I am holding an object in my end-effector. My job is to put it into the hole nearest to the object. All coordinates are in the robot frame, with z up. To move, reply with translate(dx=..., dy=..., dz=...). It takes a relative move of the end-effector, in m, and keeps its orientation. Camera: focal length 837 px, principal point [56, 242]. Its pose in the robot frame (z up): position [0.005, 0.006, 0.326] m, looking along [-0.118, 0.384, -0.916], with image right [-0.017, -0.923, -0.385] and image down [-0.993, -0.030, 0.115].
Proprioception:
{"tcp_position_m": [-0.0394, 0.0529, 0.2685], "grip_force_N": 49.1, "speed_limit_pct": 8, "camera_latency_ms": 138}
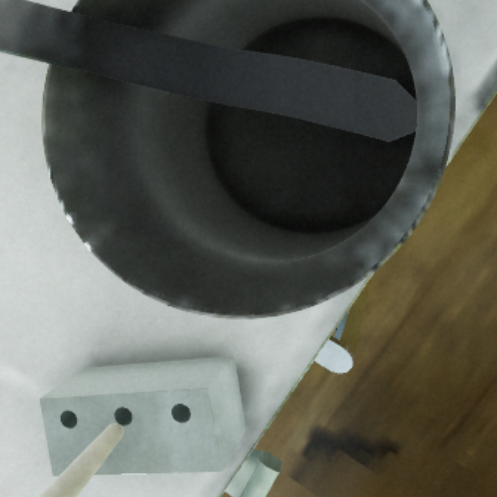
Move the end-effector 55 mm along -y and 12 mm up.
translate(dx=0.0000, dy=-0.0550, dz=0.0120)
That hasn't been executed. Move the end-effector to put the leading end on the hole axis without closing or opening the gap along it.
translate(dx=-0.0016, dy=0.0039, dz=0.0000)
